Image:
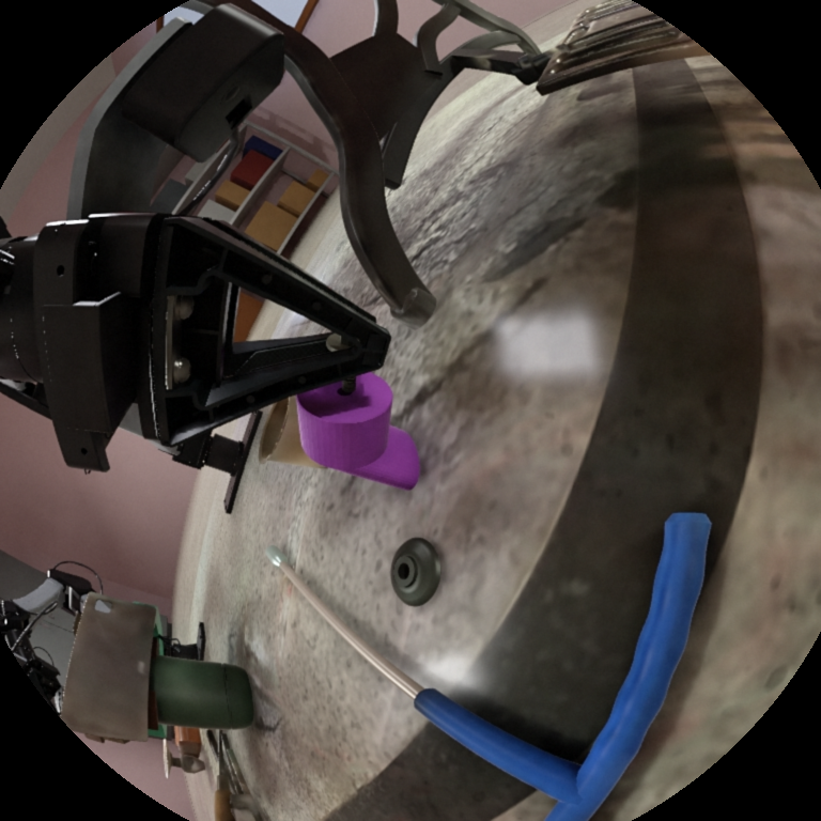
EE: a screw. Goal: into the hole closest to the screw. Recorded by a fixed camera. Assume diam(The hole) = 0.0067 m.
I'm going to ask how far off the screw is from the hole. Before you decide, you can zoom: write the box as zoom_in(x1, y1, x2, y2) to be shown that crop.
zoom_in(290, 320, 400, 430)
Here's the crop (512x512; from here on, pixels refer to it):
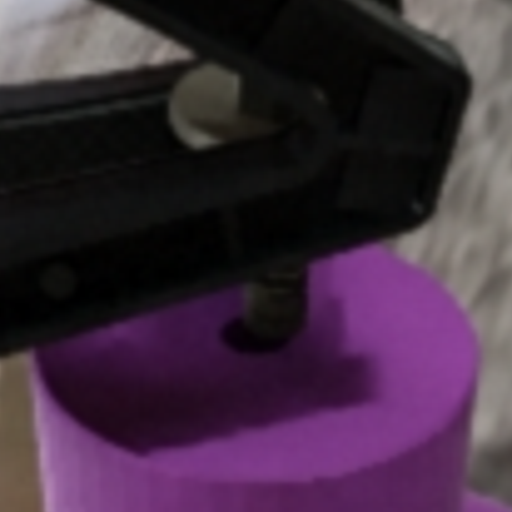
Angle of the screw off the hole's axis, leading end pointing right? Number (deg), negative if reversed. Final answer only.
-1
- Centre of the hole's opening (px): (255, 334)
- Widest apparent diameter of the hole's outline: 73 px
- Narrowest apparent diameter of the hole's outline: 40 px
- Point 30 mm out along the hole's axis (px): (263, 30)
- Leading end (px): (275, 327)
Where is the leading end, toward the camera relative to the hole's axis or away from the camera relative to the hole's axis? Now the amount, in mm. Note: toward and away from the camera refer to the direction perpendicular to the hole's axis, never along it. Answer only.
Toward, 1.5 mm
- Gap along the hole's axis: 1.8 mm
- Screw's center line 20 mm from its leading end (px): (286, 128)
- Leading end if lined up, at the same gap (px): (255, 318)
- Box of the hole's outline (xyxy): [219, 314, 291, 355]
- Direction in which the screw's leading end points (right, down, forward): [-0.15, 0.80, 0.59]
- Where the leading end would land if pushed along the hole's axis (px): (274, 343)
